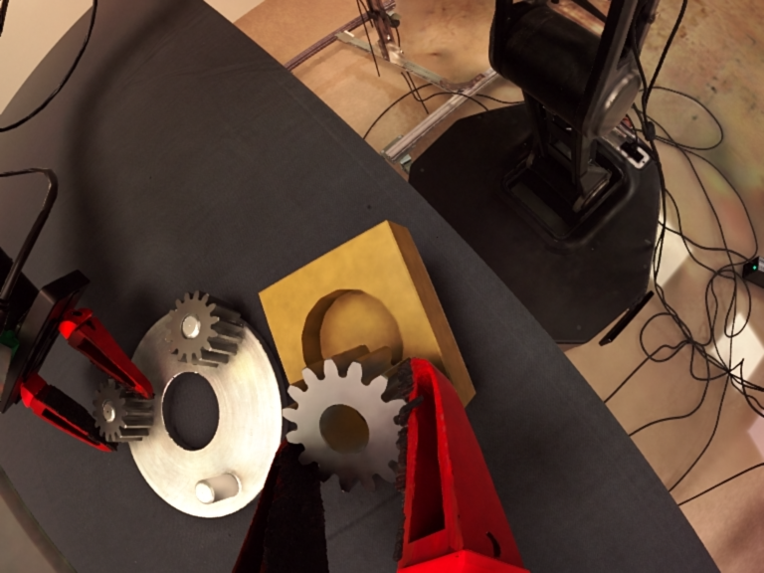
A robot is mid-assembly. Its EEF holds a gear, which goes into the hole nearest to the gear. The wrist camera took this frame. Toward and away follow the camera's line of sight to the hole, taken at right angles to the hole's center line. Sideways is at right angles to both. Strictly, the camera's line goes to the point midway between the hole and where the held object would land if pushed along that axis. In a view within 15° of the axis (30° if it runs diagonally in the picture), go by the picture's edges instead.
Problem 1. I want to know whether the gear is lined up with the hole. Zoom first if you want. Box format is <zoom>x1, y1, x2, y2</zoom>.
<zoom>220, 190, 590, 560</zoom>
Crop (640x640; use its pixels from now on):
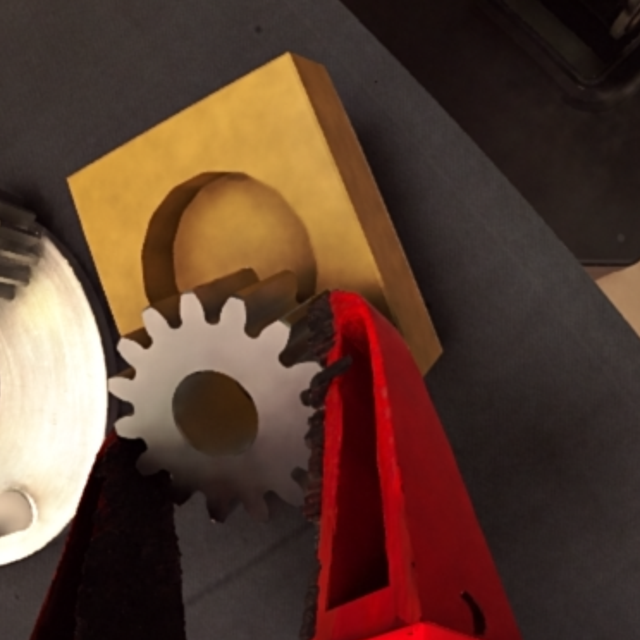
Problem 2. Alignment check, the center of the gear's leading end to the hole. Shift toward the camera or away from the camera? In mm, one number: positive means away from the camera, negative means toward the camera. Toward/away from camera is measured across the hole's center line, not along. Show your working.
Leading end at (268, 371), hole at (222, 271)
Gap along the axis ≈ 9.6 mm
Pushed straight in, it lands at (288, 359)
Its miss has a component of 25.6 px toward the camera
Scale that way ≈ 4.08 px/mm
Offset = 25.6 / 4.08 = 6.3 mm
Answer: +6.3
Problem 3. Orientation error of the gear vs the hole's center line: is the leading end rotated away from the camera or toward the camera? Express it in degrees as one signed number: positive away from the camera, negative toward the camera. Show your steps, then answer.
Leading end at (268, 371)
20 mm back along its center line: (227, 404)
If it were straight, that would be at (218, 401)
The difference has a component of 6.4 px toward the camera
At about 4.76 px/mm, that's 6.4 / 4.76 = 1.3 mm
Its back end leans asin(1.3 / 20) = 4° that way, so its leading end points away from the camera
Answer: +4
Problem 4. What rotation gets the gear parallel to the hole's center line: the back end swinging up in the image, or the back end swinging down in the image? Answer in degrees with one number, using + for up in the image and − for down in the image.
+3
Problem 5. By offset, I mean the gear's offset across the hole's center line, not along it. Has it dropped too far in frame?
Yes
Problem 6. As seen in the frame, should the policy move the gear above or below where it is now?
Above
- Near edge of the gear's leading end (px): (364, 333)
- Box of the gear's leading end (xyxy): [174, 266, 372, 466]
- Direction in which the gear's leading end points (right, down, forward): [0.34, -0.01, 0.94]
